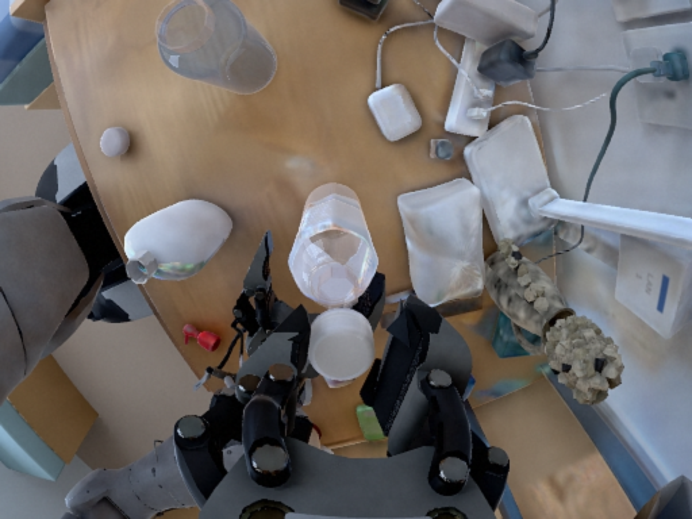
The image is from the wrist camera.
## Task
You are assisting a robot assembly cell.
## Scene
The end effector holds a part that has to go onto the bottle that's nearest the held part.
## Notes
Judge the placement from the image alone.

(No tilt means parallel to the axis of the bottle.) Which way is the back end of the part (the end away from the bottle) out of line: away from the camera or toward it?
Toward it
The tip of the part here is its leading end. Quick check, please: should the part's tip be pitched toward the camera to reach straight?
Yes
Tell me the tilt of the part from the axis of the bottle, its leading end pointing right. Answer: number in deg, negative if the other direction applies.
1
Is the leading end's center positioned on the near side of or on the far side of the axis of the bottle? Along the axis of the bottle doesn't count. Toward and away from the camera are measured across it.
Far side
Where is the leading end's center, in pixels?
(340, 335)
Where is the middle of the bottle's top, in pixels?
(338, 294)
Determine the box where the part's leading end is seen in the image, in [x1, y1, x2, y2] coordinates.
[309, 307, 372, 361]
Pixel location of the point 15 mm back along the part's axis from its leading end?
(341, 353)
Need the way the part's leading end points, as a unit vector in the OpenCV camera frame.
[-0.03, -0.30, 0.95]
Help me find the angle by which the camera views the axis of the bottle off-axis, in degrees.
29°
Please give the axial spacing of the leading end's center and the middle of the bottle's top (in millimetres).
35 mm
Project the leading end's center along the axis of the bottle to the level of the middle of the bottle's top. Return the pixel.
(339, 299)
